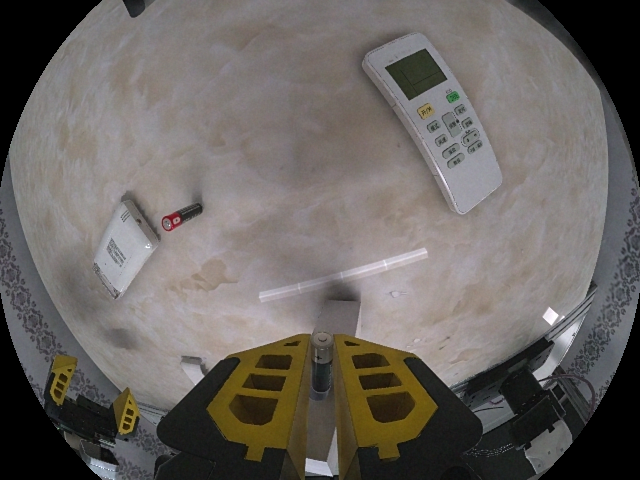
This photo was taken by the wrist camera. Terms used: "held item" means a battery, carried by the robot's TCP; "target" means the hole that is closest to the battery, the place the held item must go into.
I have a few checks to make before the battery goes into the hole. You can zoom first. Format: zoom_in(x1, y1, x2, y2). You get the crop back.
zoom_in(270, 330, 370, 430)
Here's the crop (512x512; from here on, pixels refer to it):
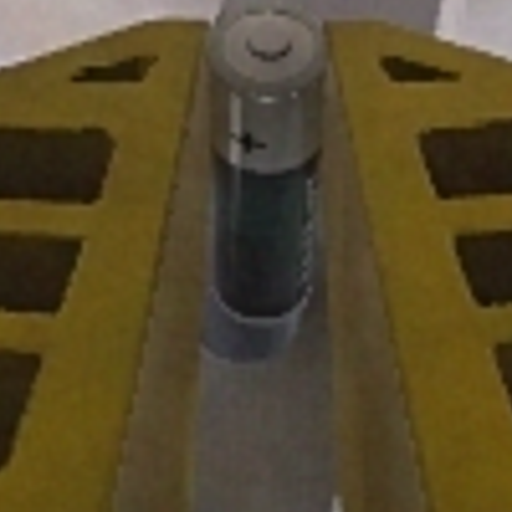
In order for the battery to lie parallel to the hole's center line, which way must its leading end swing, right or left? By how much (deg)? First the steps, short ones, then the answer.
Leading end at (262, 288)
30 mm back along its center line: (266, 136)
If it were straight, that would be at (229, 114)
The difference has a component of 31.3 px right
At about 11.62 px/mm, that's 31.3 / 11.62 = 2.7 mm
Its back end leans asin(2.7 / 30) = 5° that way, so its leading end points left
=> 5° right
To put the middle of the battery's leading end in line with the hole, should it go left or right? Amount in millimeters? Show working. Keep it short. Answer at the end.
Leading end at (262, 288), hole at (245, 320)
Gap along the axis ≈ 2.9 mm
Pushed straight in, it lands at (264, 302)
Its miss has a component of 22.5 px right
Scale that way ≈ 9.51 px/mm
Offset = 22.5 / 9.51 = 2.4 mm
=> 2.4 mm left
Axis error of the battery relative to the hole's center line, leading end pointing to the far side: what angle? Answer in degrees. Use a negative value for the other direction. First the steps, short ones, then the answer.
Leading end at (262, 288)
30 mm back along its center line: (266, 136)
If it were straight, that would be at (229, 114)
The difference has a component of 26.2 px to the near side
At about 8.52 px/mm, that's 26.2 / 8.52 = 3.1 mm
Its back end leans asin(3.1 / 30) = 6° that way, so its leading end points to the far side
=> 6
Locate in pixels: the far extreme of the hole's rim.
(237, 280)
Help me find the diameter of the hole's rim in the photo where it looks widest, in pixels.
102
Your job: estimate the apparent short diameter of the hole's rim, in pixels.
81
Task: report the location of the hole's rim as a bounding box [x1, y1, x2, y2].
[194, 280, 296, 362]
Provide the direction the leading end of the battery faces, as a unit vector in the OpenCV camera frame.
[-0.01, 0.90, 0.43]
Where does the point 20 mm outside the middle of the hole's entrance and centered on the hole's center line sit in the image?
(223, 218)
